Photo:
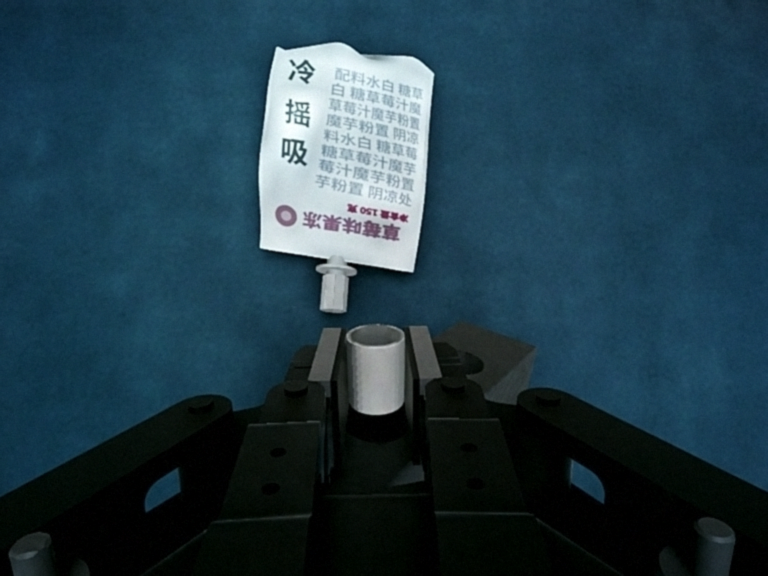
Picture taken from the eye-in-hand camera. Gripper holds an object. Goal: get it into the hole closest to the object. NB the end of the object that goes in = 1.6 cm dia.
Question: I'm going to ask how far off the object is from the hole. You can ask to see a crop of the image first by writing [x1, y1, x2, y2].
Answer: [280, 290, 470, 480]
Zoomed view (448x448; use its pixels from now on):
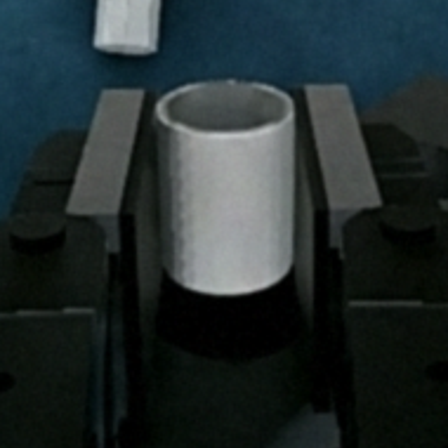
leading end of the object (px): [227, 261]
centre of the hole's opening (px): [223, 310]
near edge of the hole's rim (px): [216, 358]
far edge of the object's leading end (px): [231, 230]
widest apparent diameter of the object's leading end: 129 px
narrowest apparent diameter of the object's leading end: 65 px
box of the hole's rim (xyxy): [141, 266, 302, 359]
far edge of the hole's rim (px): [228, 267]
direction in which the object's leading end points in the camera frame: [0.01, 0.95, 0.32]
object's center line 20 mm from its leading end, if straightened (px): [247, 112]
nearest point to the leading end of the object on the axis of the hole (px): [228, 269]
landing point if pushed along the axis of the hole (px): [222, 302]

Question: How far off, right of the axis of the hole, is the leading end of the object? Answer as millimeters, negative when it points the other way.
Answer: -0.2

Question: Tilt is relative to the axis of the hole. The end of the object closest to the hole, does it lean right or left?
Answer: It leans right.

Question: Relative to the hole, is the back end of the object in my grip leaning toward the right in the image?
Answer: No

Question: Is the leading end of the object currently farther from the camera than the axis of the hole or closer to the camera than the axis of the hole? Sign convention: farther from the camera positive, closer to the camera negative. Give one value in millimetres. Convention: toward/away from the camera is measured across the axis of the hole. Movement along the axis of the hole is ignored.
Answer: 1.6
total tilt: 7.2 degrees
